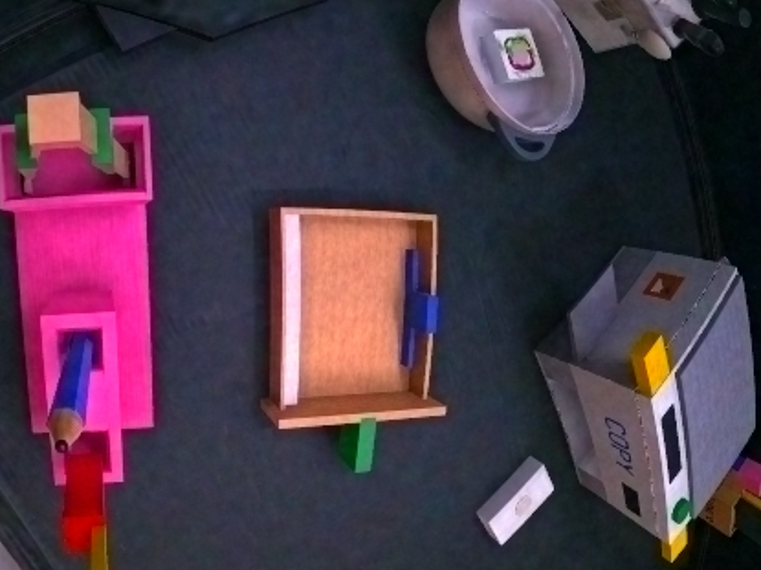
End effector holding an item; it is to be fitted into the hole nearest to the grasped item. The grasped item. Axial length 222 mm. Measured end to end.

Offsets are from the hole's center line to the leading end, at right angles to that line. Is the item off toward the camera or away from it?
away
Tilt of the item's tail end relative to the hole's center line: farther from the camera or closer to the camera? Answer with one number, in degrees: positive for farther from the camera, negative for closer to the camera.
-1
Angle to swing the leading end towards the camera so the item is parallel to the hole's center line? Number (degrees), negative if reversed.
1
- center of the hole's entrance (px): (86, 452)
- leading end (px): (86, 468)
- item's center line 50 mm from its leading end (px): (85, 521)
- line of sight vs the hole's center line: 23°
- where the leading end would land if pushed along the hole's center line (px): (87, 458)
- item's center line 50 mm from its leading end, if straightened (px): (82, 523)
